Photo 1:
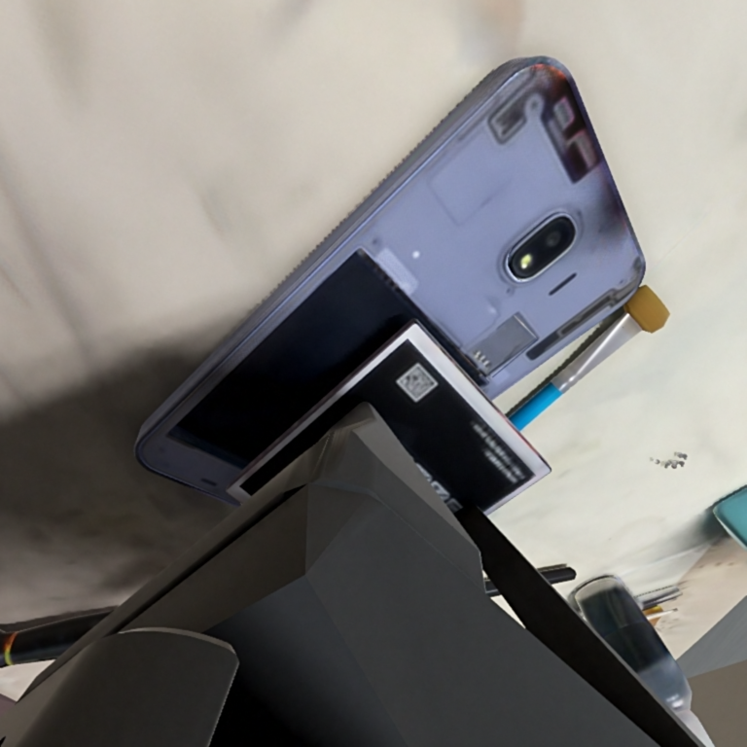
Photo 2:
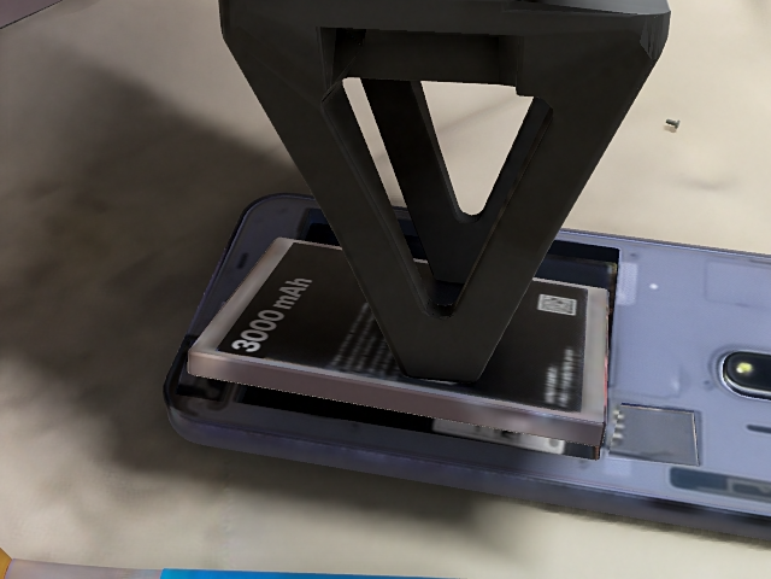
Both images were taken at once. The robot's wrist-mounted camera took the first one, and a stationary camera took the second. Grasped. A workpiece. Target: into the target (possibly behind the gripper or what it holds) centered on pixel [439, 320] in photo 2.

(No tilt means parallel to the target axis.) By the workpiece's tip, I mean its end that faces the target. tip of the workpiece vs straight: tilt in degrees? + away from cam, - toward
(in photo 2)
-21°
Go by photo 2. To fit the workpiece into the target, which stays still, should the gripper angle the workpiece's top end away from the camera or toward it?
Angle the top end 21 degrees toward the camera.
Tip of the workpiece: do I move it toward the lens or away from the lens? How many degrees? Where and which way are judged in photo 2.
Away from the lens, 21°
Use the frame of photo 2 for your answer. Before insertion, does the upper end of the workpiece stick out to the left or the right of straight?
right
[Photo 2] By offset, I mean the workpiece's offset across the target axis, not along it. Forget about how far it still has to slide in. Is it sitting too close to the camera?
Yes
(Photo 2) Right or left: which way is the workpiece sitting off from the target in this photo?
left
